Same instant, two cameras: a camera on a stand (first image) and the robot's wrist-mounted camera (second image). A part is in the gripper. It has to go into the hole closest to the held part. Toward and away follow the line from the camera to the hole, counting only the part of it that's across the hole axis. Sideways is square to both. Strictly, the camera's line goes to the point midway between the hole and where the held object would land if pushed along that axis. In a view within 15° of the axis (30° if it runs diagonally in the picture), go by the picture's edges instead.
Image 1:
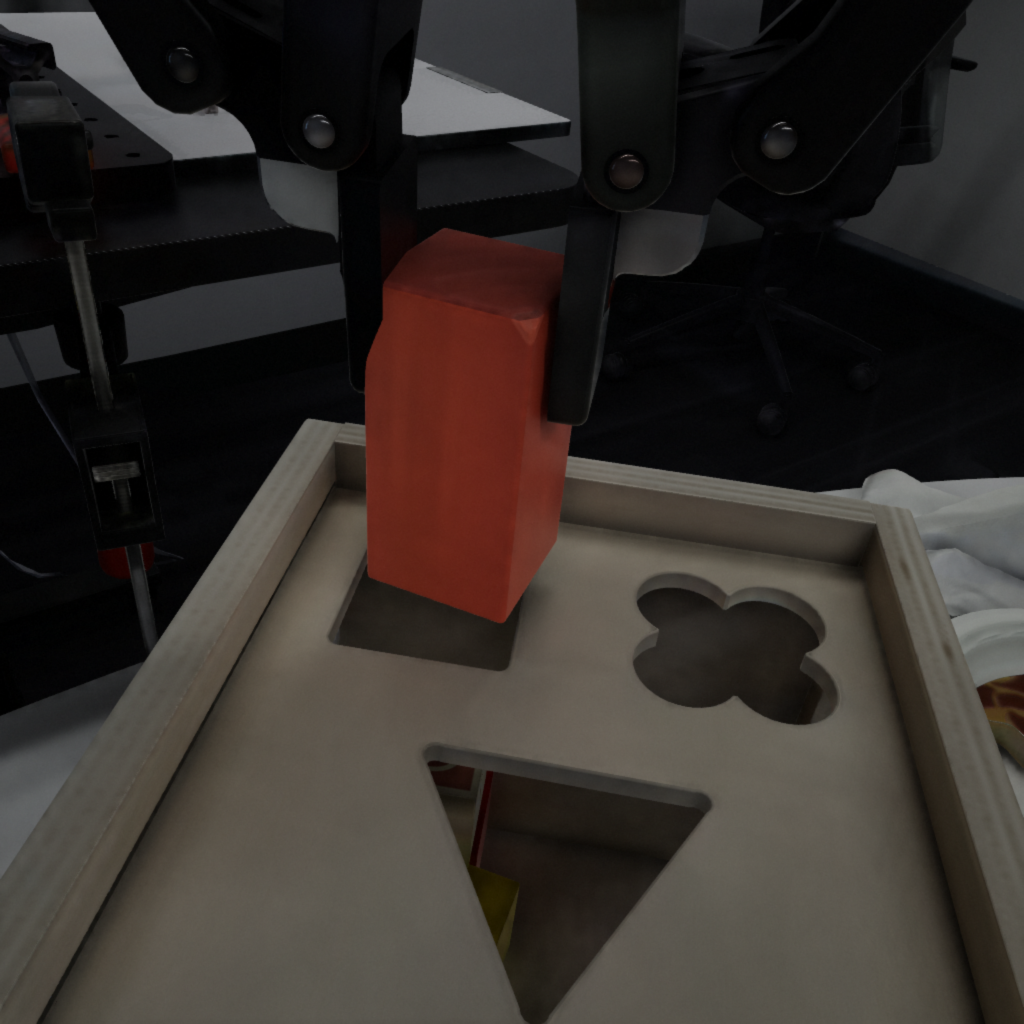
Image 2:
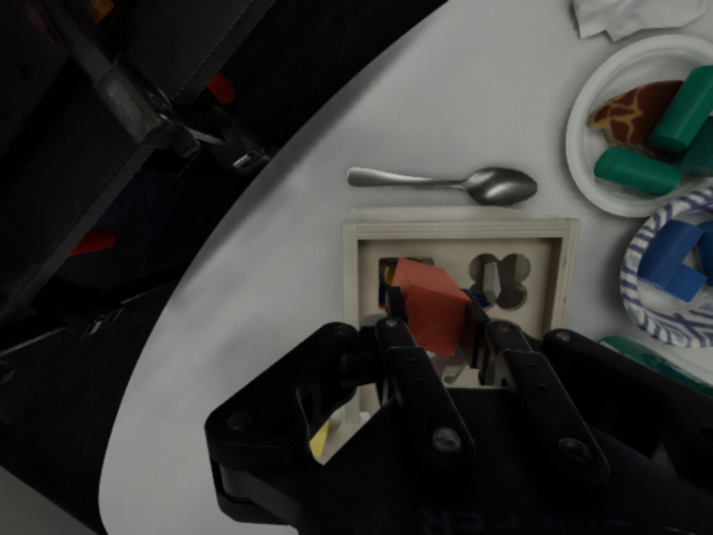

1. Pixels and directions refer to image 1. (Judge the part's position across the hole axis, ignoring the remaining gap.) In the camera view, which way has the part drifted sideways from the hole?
To the right

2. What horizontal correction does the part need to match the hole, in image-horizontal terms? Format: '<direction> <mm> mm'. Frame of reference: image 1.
left 5.5 mm

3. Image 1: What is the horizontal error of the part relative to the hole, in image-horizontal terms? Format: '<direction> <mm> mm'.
right 5.5 mm

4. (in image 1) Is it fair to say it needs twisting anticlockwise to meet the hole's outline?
Yes

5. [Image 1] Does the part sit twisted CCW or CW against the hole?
It sits twisted 14° CW.

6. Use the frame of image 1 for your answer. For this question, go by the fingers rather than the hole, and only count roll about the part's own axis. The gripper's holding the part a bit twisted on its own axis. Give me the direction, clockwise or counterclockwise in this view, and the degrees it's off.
Clockwise, 13°

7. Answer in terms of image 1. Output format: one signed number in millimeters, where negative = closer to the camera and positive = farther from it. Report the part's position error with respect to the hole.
1.7

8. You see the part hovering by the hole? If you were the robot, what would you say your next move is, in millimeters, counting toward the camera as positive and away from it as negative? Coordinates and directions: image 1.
+1.7 mm
